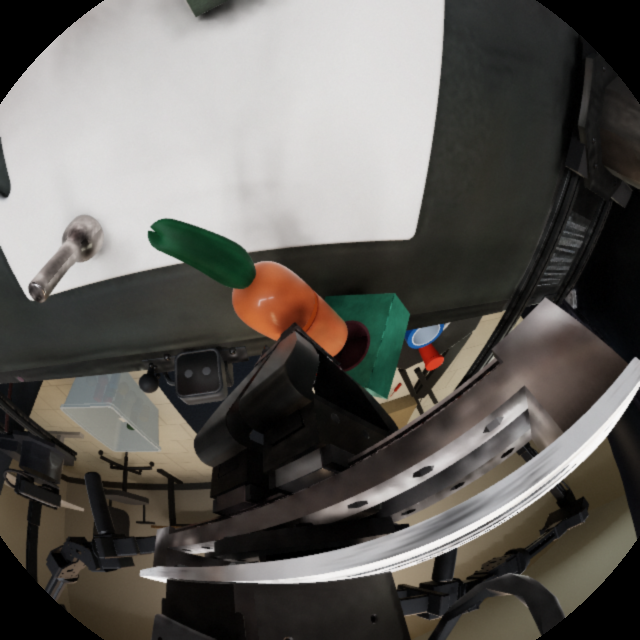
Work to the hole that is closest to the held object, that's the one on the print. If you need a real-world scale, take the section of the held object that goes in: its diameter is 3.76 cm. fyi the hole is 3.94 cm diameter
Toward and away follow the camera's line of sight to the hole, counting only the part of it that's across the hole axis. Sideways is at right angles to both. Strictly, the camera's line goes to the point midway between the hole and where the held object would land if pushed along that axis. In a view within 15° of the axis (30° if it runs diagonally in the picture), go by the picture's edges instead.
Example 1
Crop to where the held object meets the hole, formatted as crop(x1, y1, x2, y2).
crop(100, 140, 420, 460)
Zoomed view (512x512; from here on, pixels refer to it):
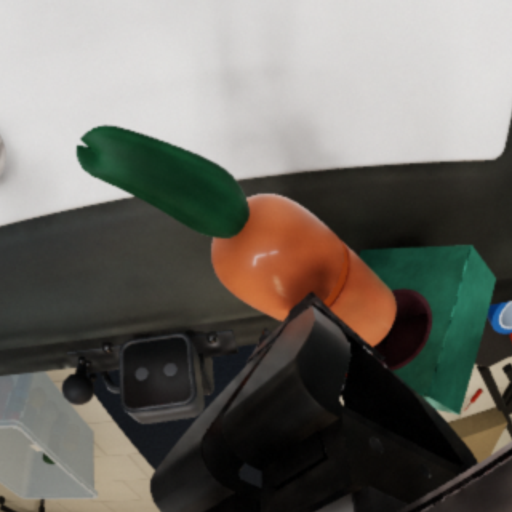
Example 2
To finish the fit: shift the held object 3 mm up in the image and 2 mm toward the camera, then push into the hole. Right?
No. Swing the held object's tail end 5° away from the camera, pivoting on its leading end. Then make that move, and slide it straight in.
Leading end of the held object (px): (362, 315)
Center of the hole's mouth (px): (391, 329)
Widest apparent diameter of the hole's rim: 83 px
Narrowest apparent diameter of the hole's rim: 62 px
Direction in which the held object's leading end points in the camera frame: [0.56, 0.42, 0.71]
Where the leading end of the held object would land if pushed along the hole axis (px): (384, 331)
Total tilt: 5°
